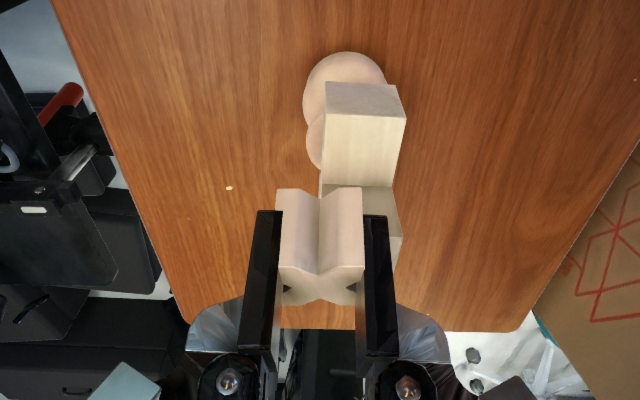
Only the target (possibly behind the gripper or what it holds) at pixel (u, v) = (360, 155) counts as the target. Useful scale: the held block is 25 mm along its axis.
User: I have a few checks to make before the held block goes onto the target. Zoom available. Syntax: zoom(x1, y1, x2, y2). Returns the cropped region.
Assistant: zoom(140, 0, 480, 340)
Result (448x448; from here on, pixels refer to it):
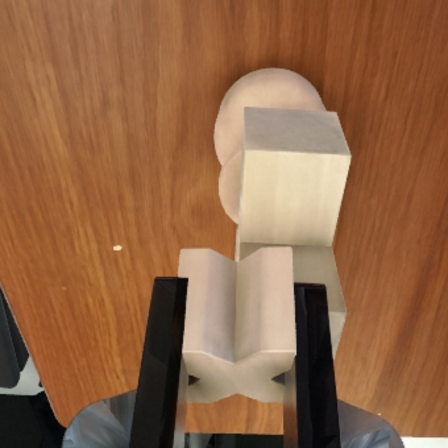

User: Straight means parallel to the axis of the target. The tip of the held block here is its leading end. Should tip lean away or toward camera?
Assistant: away

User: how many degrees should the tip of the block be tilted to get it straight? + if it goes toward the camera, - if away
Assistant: -11°

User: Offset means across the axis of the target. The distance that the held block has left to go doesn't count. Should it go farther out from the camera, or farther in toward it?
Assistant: Farther out from the camera, 5.7 mm.

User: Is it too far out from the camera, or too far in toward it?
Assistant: Too far in toward the camera, 5.7 mm.

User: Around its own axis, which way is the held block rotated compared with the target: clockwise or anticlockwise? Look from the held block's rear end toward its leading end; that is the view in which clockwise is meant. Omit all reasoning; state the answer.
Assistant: Anticlockwise

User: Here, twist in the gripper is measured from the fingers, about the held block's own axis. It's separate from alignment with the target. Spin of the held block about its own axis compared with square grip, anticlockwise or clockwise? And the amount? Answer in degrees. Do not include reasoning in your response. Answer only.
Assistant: 5° anticlockwise

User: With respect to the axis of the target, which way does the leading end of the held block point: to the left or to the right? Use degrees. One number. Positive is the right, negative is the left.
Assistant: 1
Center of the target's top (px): (291, 205)
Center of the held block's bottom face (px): (238, 279)
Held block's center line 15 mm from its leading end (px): (236, 336)
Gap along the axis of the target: 37.4 mm
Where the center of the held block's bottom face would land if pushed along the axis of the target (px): (241, 191)
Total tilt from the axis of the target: 11°
